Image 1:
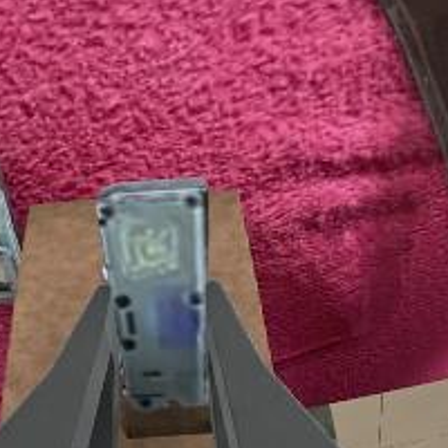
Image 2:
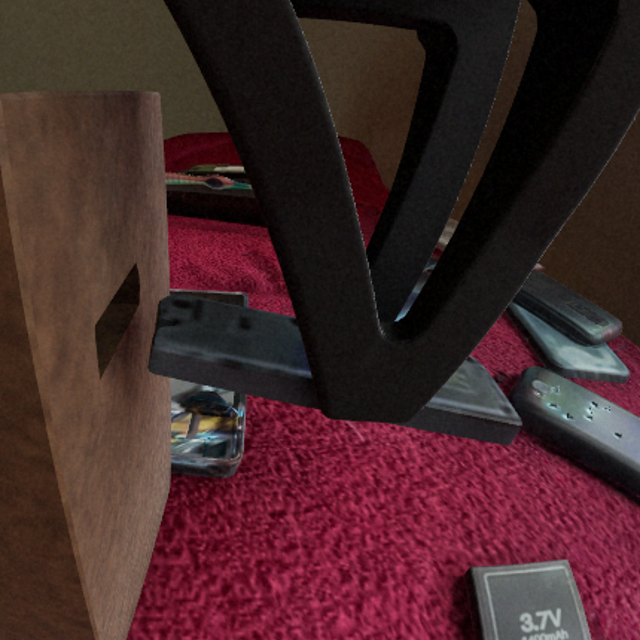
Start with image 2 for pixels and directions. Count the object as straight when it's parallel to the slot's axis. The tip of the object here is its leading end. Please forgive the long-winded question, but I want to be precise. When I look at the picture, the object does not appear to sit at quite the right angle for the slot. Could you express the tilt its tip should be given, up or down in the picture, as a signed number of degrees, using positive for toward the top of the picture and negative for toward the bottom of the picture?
-8°
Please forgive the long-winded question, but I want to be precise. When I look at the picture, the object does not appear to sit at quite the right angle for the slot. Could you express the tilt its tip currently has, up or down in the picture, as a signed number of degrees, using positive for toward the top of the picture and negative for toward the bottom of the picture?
+8°
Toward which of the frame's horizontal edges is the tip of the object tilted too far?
Toward the top edge
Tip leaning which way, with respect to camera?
Toward the camera.
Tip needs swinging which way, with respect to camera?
Away from the camera.
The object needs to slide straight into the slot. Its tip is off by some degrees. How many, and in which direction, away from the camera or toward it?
4 degrees, toward the camera.
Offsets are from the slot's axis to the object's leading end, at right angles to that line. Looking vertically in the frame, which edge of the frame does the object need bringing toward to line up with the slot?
The top edge
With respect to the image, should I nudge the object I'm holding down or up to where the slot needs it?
up
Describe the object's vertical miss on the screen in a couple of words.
Too far down
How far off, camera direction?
1.5 mm too far from the camera.
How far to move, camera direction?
1.5 mm toward the camera.
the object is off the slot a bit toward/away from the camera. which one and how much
away, 1.5 mm
